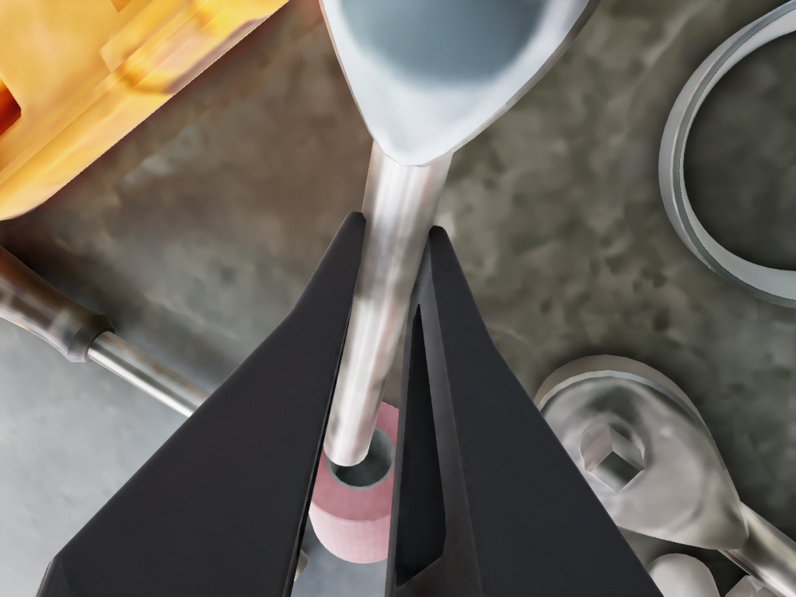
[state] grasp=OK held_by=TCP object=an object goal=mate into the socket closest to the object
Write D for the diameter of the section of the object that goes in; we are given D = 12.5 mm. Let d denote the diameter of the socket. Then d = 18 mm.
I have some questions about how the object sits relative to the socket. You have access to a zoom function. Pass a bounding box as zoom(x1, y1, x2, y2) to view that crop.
zoom(300, 340, 480, 520)
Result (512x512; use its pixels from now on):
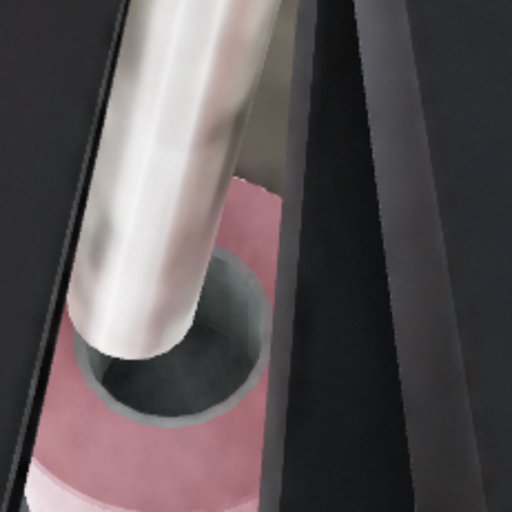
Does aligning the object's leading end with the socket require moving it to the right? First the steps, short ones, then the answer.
Leading end at (129, 309), socket at (173, 329)
Gap along the axis ≈ 3.8 mm
Pushed straight in, it lands at (131, 326)
Its miss has a component of 41.1 px to the left
Scale that way ≈ 10.01 px/mm
Offset = 41.1 / 10.01 = 4.1 mm
Answer: yes
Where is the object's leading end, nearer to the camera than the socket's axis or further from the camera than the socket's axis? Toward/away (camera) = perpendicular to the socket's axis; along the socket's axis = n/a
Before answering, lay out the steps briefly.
Leading end at (129, 309), socket at (173, 329)
Gap along the axis ≈ 3.8 mm
Pushed straight in, it lands at (131, 326)
Its miss has a component of 9.1 px further from the camera
Scale that way ≈ 9.32 px/mm
Offset = 9.1 / 9.32 = 1.0 mm
Answer: further
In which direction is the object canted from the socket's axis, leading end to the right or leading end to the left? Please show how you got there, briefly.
Leading end at (129, 309)
30 mm back along its center line: (171, 125)
If it were straight, that would be at (108, 157)
The difference has a component of 66.9 px to the right
At about 11.74 px/mm, that's 66.9 / 11.74 = 5.7 mm
Its back end leans asin(5.7 / 30) = 11° that way, so its leading end points to the left
Answer: left
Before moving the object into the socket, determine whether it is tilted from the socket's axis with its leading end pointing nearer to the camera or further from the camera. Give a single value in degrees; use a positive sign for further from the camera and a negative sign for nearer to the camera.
-5
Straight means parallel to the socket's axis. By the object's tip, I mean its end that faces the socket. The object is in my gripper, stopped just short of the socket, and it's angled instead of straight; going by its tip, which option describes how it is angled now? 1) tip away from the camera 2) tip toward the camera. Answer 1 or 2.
2
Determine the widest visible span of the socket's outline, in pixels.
181
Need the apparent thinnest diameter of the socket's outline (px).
167
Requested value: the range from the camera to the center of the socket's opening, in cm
17.3 cm
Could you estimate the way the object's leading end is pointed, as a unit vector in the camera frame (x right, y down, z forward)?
[-0.18, 0.71, 0.68]
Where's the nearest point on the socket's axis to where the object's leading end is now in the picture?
(172, 313)
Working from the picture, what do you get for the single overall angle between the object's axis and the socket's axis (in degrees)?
12
